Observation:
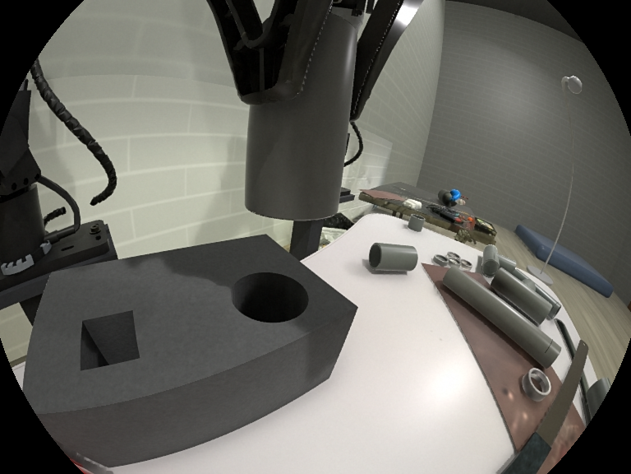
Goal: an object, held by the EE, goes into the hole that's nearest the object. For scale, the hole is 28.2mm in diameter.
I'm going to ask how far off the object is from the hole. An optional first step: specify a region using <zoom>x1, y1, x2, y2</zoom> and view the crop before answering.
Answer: <zoom>70, 84, 460, 474</zoom>
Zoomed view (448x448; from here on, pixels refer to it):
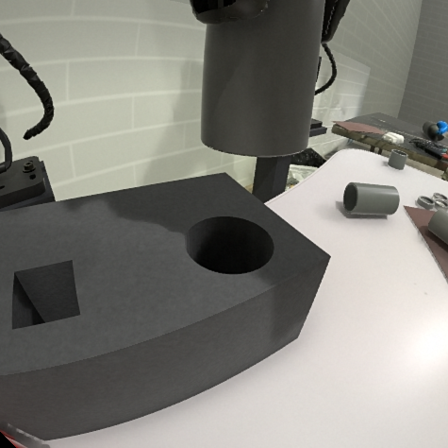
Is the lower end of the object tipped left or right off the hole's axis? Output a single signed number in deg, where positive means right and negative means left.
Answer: 4
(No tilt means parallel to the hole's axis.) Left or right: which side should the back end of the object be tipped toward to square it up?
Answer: Right
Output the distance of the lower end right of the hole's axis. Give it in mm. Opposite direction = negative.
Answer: 3.6
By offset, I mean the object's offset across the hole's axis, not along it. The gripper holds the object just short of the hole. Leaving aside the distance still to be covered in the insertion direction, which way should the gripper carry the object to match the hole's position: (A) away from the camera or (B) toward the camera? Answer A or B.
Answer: A
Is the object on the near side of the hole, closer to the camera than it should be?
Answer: Yes
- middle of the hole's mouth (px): [229, 241]
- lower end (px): [254, 140]
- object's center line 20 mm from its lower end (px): [261, 56]
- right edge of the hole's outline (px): [274, 246]
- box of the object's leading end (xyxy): [200, 128, 307, 157]
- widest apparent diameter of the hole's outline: 90 px
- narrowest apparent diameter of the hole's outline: 58 px
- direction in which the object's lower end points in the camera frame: [-0.10, 0.92, 0.38]
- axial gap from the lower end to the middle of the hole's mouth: 34.2 mm
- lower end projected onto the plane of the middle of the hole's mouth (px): [240, 249]
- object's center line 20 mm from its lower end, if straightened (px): [267, 57]
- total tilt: 4 degrees
